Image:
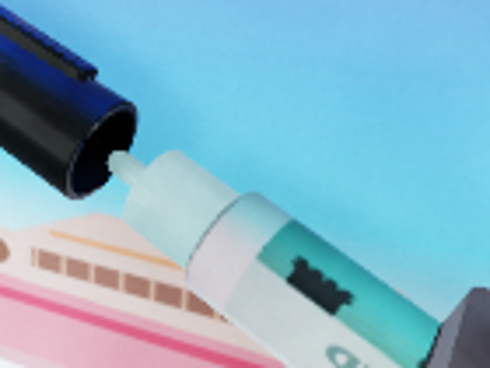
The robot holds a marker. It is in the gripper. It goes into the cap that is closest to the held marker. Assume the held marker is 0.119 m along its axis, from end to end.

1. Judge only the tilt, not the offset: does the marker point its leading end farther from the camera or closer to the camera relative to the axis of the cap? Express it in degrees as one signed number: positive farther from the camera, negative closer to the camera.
2.2

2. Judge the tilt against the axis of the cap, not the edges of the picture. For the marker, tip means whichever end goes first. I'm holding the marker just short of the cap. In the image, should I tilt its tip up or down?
Down

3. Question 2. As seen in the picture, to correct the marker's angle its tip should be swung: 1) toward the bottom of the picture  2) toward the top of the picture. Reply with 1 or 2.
1

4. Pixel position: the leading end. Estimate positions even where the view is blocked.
(111, 156)

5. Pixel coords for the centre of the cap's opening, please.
(103, 153)

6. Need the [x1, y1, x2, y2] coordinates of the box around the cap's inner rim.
[70, 109, 134, 194]

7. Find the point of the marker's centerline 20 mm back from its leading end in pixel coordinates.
(221, 238)

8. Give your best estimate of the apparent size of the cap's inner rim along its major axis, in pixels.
99

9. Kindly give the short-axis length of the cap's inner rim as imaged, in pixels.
40

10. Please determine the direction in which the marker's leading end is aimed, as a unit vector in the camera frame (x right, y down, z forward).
[-0.77, -0.59, 0.25]

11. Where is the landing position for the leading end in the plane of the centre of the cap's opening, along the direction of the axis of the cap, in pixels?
(105, 152)
